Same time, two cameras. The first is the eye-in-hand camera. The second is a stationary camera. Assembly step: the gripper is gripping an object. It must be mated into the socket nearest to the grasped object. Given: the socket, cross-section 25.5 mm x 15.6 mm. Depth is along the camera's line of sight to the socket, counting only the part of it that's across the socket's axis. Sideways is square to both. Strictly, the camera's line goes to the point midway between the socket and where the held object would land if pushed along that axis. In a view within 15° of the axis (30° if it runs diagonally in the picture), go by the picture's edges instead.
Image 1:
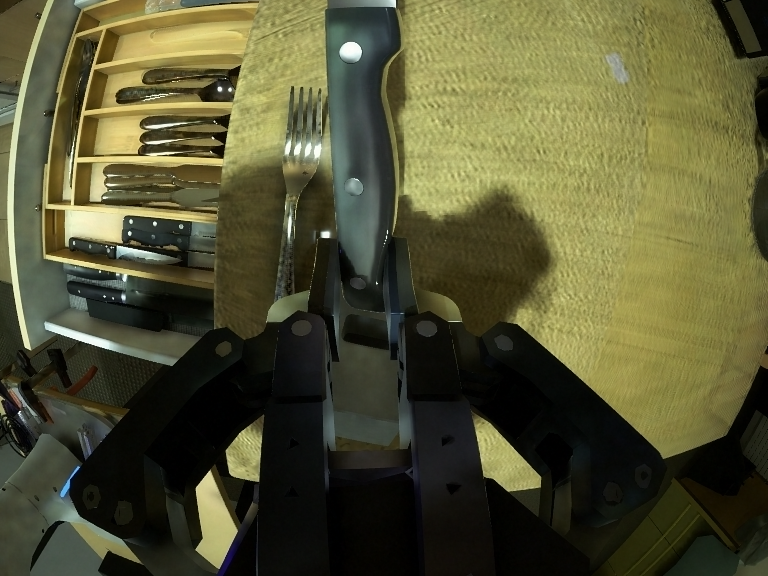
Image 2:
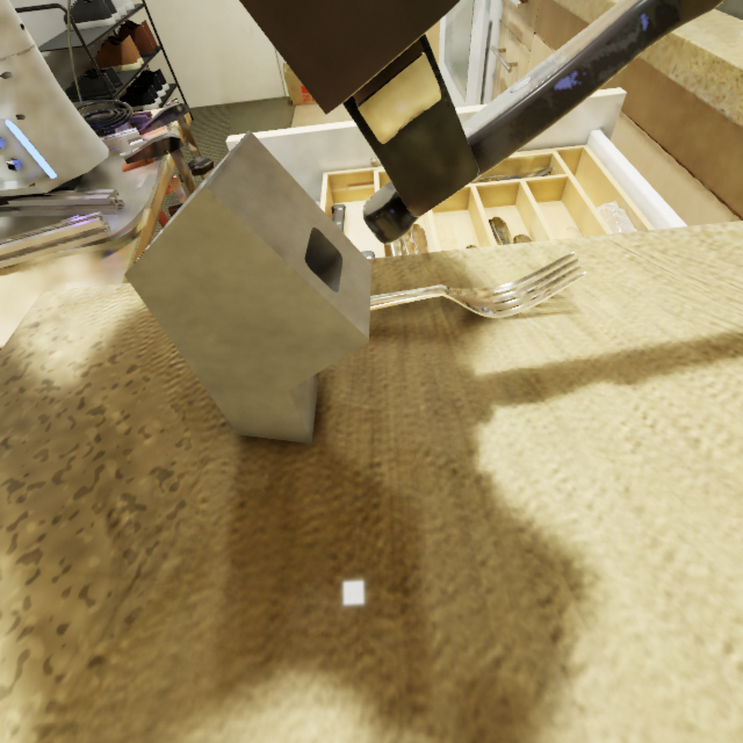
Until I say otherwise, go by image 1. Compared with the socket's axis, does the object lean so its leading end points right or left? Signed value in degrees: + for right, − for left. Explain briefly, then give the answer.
Leading end at (371, 304)
50 mm back along its center line: (368, 195)
If it were straight, that would be at (390, 203)
The difference has a component of 23.1 px left
At about 3.24 px/mm, that's 23.1 / 3.24 = 7.1 mm
Its tail end leans asin(7.1 / 50) = 8° that way, so its leading end points right
Final answer: +8
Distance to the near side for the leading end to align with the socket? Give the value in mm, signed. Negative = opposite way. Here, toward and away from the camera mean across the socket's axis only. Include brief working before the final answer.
Image 1: leading end at (371, 304), socket at (371, 332)
Image 2: leading end at (370, 227), socket at (325, 258)
Let g be the gap along the axis, d the offset away from image 1's camera, and s the offset to the right in image 1
s ≈ -2.3 mm
In image 1 it looks 11.3 mm out along the axis: 0.55 g + 0.84 d + 0.01 s = 11.3
In image 2 it looks 17.2 mm out along the axis: 0.91 g + 0.14 d - 0.38 s = 17.2
Solving: g = 17.6 mm, d = 1.9 mm
Final answer: +1.9
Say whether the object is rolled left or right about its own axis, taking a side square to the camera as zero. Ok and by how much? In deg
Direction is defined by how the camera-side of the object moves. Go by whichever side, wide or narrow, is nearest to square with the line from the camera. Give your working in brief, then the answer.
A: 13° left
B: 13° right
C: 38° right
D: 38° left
Across its leading end, its midline runs from (354, 301) to (388, 306)
Square to the camera, that would run from (353, 304) to (388, 303)
So it's rolled about 13° left
Final answer: A
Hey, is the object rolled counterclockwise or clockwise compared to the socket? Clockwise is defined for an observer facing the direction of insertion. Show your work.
Across its leading end, its midline runs from (354, 301) to (388, 306)
Matched to the socket, that would run from (354, 302) to (388, 305)
So it's rolled about 2° clockwise
Final answer: clockwise
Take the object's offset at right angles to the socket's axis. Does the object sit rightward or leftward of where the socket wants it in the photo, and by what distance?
Leftward, 2.3 mm
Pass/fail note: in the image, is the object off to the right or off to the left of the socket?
Off to the left
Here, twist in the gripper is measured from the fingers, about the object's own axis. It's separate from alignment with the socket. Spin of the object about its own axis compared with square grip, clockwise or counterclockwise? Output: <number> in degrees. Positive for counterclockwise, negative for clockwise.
-14
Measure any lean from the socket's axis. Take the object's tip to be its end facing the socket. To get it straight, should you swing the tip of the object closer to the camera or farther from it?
farther
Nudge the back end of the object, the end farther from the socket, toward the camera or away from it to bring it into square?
Toward the camera
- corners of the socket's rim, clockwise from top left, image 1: (347, 312), (400, 323), (396, 352), (339, 340)
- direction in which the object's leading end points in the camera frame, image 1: [-0.01, 0.71, 0.70]
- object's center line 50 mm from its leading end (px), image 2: (514, 119)
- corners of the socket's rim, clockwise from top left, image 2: (313, 223), (343, 255), (338, 296), (302, 262)
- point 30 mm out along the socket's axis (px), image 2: (397, 201)
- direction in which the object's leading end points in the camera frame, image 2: [-0.81, 0.50, 0.32]
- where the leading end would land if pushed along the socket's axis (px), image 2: (329, 259)
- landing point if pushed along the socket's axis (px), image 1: (366, 327)
